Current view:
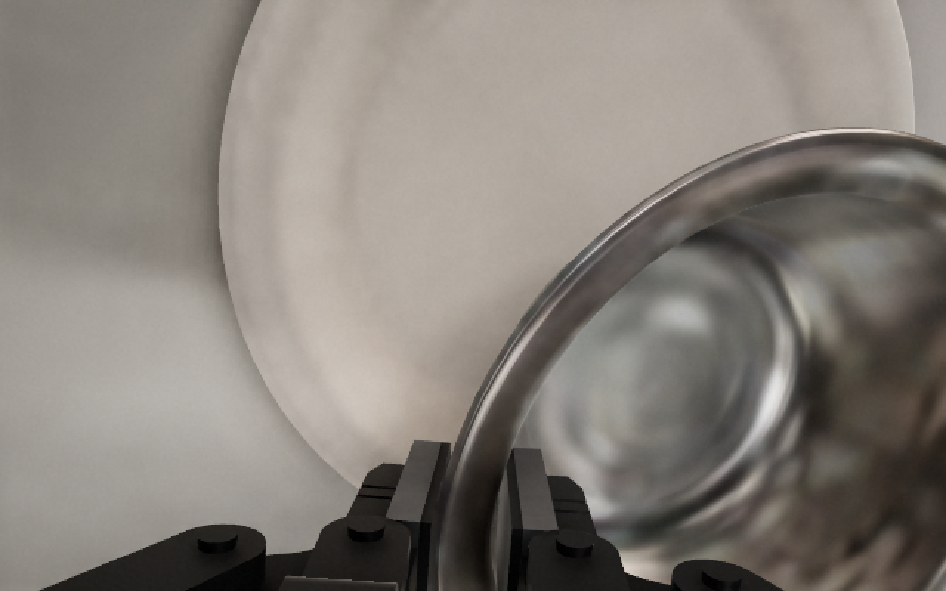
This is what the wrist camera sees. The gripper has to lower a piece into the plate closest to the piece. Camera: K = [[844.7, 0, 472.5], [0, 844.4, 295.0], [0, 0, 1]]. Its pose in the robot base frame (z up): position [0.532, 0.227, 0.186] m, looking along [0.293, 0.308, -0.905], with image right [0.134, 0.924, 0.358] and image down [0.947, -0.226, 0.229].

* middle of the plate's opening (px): (624, 197)
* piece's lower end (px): (652, 385)
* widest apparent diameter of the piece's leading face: 331 px
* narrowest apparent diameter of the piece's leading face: 256 px
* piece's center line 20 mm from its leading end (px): (701, 426)
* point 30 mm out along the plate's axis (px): (702, 216)
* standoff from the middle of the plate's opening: 10.7 mm
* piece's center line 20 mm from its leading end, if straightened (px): (703, 416)
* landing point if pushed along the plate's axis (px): (628, 371)
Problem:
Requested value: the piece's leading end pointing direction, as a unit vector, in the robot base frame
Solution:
[-0.11, 0.04, -0.99]
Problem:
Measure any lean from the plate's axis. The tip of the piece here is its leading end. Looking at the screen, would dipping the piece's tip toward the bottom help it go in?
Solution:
Yes
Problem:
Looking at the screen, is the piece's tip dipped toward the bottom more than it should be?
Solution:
No
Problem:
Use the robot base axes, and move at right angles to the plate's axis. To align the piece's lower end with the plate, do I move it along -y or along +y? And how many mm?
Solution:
2.8 mm +y
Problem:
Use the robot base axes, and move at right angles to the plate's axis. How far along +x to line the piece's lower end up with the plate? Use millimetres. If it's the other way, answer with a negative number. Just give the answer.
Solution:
-43.3
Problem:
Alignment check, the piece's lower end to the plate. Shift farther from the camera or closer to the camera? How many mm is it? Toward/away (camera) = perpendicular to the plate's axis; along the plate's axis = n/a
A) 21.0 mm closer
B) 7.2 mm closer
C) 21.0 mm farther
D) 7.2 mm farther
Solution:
A
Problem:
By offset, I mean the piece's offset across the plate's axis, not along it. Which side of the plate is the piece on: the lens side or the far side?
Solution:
the far side
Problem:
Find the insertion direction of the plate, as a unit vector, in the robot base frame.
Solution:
[0.00, 0.00, -1.00]
